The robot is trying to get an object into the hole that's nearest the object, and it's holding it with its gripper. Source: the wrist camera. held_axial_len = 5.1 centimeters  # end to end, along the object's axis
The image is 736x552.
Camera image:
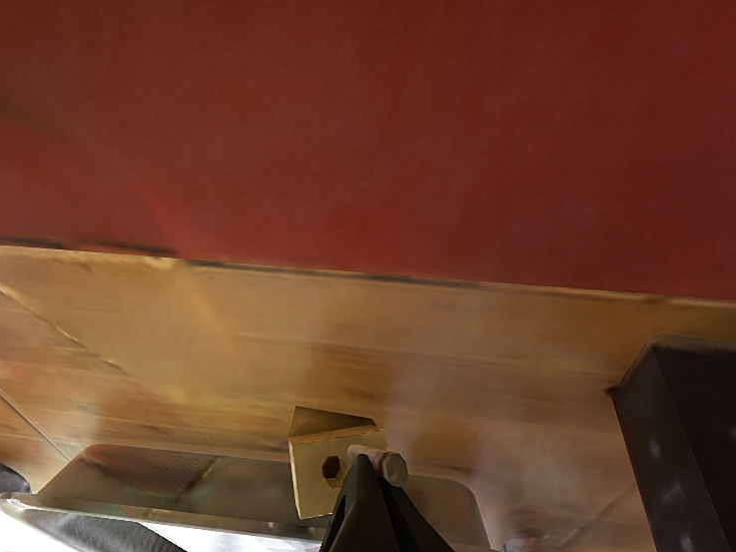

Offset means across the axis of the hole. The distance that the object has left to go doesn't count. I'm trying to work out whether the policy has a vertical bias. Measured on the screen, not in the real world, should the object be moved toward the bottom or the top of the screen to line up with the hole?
Bottom
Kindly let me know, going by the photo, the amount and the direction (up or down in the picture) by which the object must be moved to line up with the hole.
Down, 12.6 mm
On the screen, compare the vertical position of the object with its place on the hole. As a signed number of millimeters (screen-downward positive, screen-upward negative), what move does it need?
+12.6 mm
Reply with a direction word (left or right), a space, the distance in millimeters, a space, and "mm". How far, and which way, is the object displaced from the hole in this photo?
right 1.6 mm
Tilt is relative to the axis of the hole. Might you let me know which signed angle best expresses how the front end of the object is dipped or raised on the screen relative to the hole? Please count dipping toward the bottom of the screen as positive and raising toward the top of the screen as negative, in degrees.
+4°
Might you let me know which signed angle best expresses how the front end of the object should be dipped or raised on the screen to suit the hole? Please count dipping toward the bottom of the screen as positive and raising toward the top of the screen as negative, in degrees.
-4°
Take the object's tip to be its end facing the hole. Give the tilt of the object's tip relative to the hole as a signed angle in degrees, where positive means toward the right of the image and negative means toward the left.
-3°
